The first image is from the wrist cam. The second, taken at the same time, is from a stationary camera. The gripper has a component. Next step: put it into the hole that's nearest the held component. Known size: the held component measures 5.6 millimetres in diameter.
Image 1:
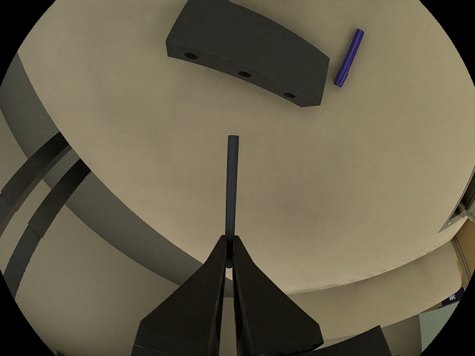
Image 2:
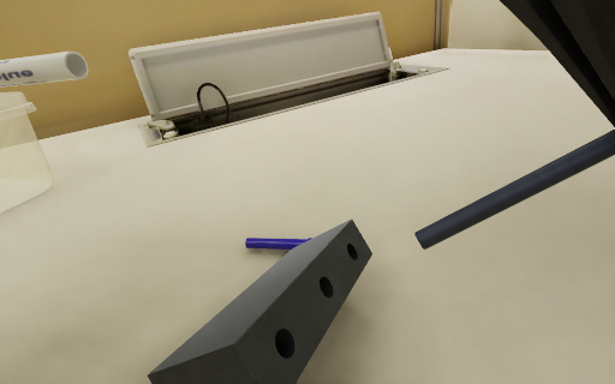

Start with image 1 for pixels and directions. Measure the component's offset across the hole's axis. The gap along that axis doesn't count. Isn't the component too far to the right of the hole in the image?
Yes
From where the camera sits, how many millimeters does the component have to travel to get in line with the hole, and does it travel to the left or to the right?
4 mm, to the left
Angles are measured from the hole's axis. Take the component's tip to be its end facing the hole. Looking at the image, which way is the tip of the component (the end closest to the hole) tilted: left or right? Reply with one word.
left
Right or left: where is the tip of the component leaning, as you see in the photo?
left
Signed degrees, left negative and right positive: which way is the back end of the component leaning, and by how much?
+14.0°
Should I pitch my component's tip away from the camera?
Yes.
